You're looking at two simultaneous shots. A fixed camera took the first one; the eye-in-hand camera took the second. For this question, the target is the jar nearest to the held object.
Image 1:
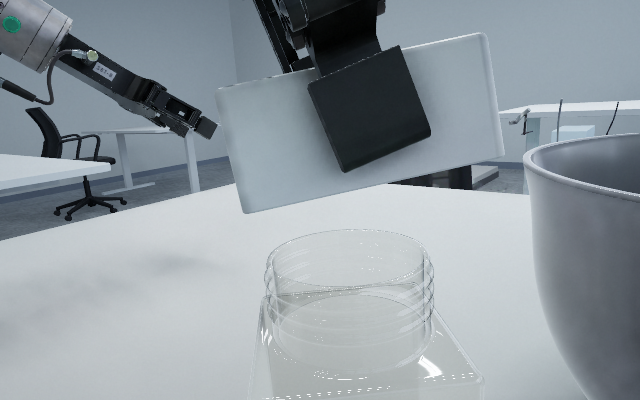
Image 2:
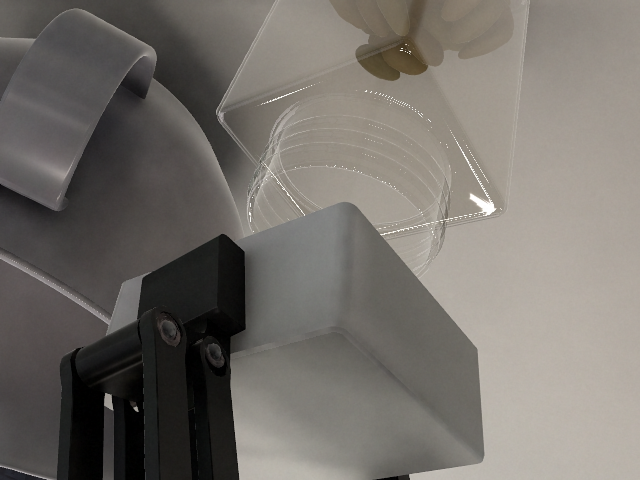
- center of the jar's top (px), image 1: [346, 253]
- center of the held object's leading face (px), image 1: [356, 174]
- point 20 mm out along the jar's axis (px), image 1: [343, 184]
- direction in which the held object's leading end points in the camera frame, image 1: [0.21, 0.97, 0.15]
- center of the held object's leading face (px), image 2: [304, 318]
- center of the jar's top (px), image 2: [339, 234]
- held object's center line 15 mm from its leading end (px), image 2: [297, 380]
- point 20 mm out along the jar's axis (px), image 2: [318, 304]
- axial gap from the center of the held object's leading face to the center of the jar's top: 22.0 mm
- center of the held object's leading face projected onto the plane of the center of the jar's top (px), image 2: [328, 242]
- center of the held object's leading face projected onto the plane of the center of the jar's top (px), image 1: [360, 250]
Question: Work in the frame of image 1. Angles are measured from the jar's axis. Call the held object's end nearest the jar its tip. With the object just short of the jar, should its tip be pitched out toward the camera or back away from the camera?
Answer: Back away from the camera
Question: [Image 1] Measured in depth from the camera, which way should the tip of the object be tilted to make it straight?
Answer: Away from the camera
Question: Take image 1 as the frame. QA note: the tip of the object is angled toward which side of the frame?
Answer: Right
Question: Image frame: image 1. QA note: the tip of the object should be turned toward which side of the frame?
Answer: Left
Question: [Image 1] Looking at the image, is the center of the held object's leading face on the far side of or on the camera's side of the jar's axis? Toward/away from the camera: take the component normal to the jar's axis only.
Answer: far side
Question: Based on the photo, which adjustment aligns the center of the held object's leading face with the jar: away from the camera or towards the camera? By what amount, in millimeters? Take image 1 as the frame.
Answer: 2.2 mm towards
